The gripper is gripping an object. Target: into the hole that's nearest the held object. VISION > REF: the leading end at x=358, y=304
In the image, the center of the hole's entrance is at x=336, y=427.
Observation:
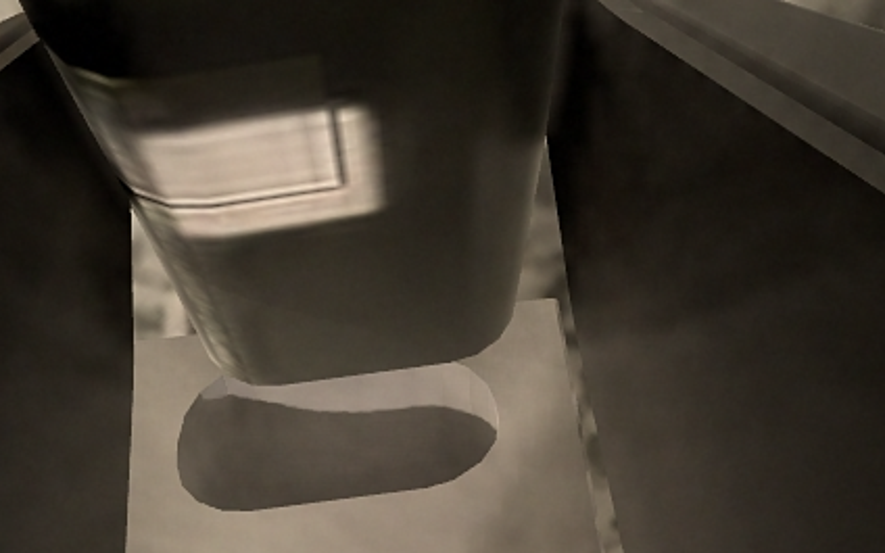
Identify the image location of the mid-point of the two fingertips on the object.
x=300, y=55
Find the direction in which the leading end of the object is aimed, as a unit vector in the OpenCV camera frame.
[0.04, 0.22, 0.97]
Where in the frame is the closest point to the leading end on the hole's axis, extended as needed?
x=316, y=314
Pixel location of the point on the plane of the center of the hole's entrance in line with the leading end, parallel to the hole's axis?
x=374, y=417
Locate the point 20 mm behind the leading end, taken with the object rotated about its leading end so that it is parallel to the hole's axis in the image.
x=328, y=92
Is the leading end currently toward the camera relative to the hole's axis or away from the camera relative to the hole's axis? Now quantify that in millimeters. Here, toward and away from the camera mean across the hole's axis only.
0.4 mm away
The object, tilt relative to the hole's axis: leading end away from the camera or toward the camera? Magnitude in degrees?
23° away
